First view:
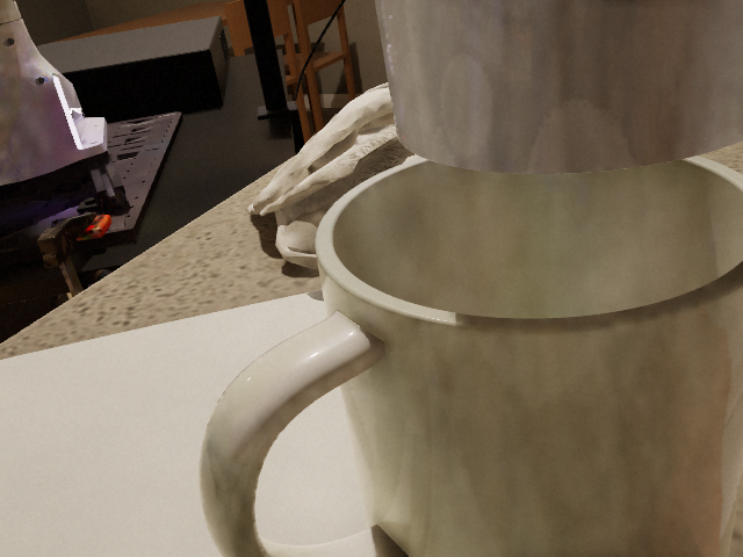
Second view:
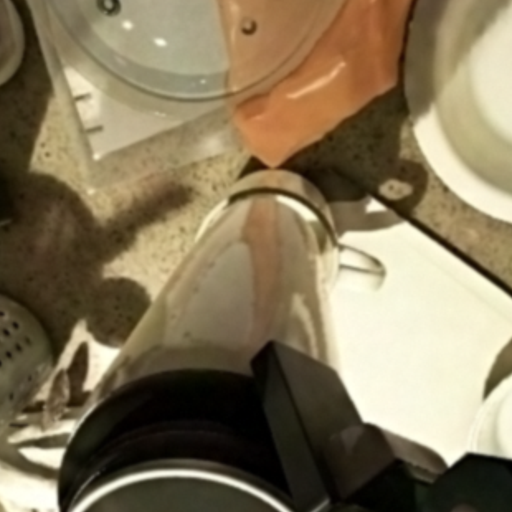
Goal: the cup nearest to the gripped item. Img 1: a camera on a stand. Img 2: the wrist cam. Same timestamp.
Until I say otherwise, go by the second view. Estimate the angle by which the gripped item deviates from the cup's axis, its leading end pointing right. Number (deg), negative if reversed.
-1
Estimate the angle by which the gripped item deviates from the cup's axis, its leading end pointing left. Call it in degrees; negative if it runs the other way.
1
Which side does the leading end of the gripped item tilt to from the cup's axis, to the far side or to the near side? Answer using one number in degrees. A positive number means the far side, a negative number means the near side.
-1
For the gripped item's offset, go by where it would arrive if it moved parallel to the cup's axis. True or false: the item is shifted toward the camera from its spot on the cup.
True
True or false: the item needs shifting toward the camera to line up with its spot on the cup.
False
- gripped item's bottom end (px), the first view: (576, 107)
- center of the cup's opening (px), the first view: (530, 207)
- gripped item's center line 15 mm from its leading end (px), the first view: (575, 24)
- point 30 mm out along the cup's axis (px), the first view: (527, 63)
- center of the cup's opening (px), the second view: (265, 261)
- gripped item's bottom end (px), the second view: (260, 256)
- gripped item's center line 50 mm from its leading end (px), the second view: (253, 285)
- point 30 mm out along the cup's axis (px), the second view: (262, 275)
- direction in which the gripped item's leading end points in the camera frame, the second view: [0.05, -0.36, 0.93]
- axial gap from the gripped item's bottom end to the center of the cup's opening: 21.7 mm
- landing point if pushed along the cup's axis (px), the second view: (262, 247)
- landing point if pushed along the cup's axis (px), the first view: (574, 211)
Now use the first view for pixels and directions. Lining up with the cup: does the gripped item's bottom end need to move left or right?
left
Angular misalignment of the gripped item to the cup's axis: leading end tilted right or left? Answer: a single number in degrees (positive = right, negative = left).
1
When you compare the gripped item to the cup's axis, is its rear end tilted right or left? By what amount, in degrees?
left, 1°
